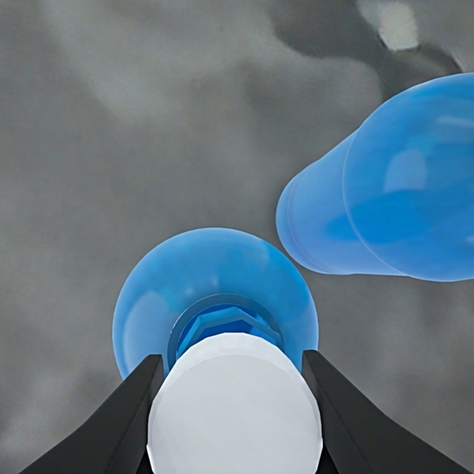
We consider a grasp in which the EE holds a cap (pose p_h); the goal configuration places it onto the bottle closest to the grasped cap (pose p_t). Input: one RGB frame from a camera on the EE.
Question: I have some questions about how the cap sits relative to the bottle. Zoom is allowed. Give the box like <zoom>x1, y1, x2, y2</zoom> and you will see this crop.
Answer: <zoom>80, 184, 370, 474</zoom>
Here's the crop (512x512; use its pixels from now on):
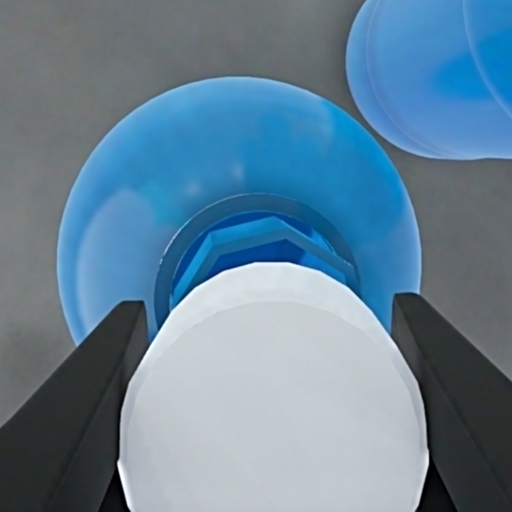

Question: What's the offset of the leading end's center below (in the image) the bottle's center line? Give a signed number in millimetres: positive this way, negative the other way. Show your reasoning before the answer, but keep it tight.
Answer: Leading end at (271, 389), bottle at (271, 327)
Gap along the axis ≈ 3.2 mm
Pushed straight on, it lands at (269, 383)
Its miss has a component of 55.2 px down in the image
Scale that way ≈ 8.11 px/mm
Offset = 55.2 / 8.11 = 6.8 mm
Answer: 6.8

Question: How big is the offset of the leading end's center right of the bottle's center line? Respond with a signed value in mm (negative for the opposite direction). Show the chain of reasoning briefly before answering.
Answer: Leading end at (271, 389), bottle at (271, 327)
Gap along the axis ≈ 3.2 mm
Pushed straight on, it lands at (269, 383)
Its miss has a component of 2.2 px left
Scale that way ≈ 7.96 px/mm
Offset = 2.2 / 7.96 = 0.3 mm
Answer: -0.3

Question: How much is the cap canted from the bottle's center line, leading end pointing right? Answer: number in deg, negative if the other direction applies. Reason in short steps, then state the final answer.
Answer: Leading end at (271, 389)
20 mm back along its center line: (273, 437)
If it were straight, that would be at (288, 439)
The difference has a component of 14.6 px left
At about 9.91 px/mm, that's 14.6 / 9.91 = 1.5 mm
Its tail end leans asin(1.5 / 20) = 4° that way, so its leading end points right
Answer: 4

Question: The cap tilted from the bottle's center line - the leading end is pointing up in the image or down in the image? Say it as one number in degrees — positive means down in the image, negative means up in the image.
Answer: 1

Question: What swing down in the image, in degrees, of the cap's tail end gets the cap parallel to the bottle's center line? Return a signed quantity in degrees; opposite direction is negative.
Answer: 1
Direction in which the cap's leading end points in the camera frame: [-0.01, 0.07, 1.00]
